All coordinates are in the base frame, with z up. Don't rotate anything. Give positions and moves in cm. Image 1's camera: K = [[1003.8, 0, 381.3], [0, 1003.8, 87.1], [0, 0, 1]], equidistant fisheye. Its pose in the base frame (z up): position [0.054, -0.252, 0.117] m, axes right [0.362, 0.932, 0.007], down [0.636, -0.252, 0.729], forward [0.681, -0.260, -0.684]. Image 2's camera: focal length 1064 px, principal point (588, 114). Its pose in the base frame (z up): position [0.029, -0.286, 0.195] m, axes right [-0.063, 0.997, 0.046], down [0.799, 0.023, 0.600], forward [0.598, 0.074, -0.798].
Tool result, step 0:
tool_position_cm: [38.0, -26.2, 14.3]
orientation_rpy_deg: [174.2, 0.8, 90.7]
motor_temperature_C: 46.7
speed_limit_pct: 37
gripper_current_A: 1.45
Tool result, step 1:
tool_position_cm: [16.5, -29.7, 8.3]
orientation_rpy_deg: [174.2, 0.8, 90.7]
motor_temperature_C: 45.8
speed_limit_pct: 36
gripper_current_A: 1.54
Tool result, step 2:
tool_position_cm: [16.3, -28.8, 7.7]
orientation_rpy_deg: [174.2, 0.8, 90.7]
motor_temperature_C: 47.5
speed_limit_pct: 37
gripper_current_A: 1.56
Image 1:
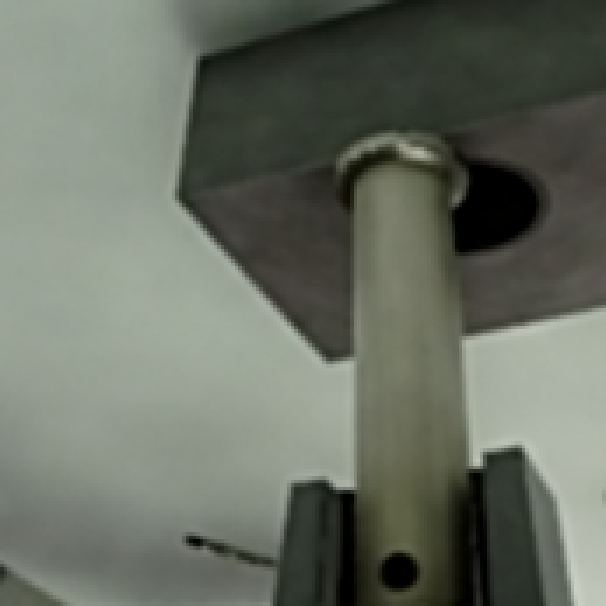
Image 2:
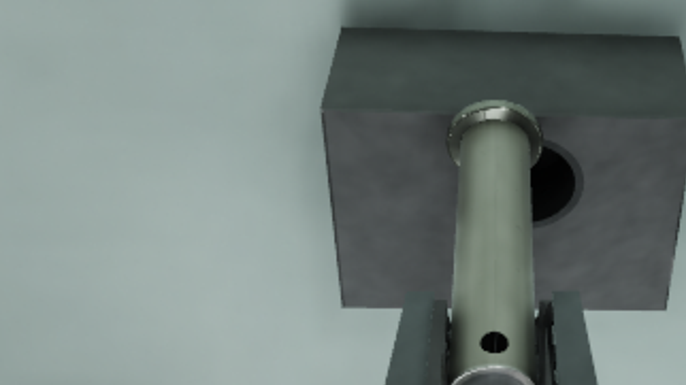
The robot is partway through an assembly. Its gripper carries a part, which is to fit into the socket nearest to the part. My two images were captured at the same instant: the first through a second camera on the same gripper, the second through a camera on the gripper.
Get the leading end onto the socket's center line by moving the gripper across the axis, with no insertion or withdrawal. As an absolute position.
[17.5, -28.2, 7.7]
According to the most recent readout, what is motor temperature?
47.5 C
